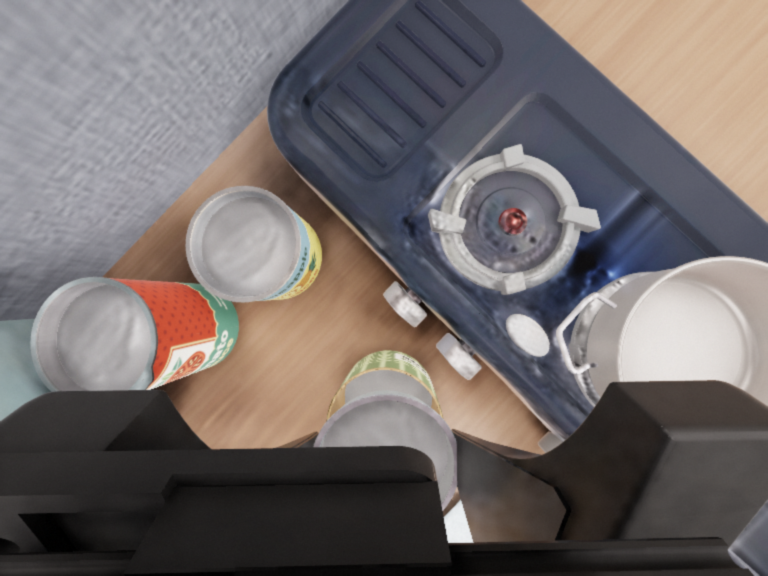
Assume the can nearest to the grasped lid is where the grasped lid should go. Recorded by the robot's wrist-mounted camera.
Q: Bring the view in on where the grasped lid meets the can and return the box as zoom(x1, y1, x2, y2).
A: zoom(250, 290, 530, 570)
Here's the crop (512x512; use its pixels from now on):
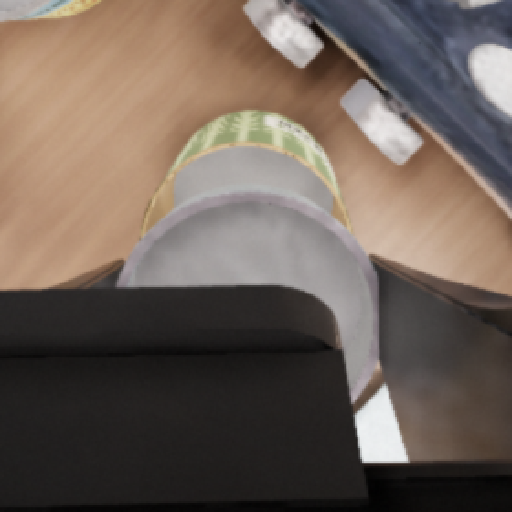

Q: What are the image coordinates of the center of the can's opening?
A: [246, 249]

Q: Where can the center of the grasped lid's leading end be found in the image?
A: [247, 296]

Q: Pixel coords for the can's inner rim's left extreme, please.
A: [143, 239]

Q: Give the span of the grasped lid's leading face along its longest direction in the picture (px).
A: 235

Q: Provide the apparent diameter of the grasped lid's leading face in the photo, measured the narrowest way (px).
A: 222

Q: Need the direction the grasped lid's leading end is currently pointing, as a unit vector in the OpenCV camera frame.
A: [-0.02, -0.08, 1.00]

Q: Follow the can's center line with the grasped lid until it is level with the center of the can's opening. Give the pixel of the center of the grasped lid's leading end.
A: [250, 255]

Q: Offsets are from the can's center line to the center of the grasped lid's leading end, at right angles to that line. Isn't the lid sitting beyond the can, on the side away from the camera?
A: Yes

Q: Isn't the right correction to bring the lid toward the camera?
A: Yes

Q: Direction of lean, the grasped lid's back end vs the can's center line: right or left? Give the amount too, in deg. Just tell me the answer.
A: 3.7° right

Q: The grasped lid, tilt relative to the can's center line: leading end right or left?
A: Left

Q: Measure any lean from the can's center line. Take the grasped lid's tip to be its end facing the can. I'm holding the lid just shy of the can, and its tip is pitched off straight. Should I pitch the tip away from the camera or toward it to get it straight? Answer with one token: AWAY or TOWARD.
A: AWAY

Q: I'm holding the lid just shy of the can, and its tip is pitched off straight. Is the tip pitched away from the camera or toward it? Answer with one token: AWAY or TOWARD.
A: TOWARD
